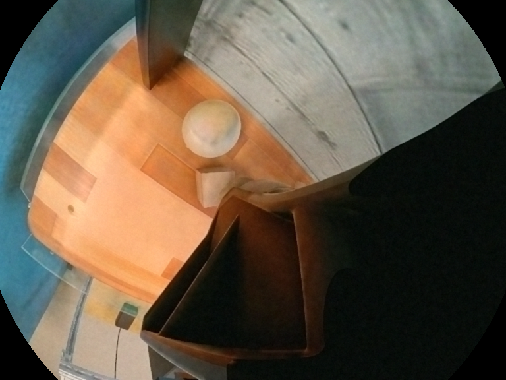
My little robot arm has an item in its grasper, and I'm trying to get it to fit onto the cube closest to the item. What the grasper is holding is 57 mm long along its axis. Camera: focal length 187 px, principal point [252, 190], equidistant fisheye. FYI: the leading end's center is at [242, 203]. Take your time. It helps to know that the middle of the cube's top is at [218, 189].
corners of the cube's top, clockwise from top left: [201, 172], [234, 170], [234, 204], [203, 207]
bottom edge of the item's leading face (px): [243, 227]
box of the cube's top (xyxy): [201, 170, 234, 207]
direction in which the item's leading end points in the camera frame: [-0.37, -0.20, 0.91]
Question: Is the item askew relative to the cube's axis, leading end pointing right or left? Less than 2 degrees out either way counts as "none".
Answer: right
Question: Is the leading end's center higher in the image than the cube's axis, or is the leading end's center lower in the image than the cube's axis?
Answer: lower
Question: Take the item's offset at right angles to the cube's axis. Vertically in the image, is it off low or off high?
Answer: Low
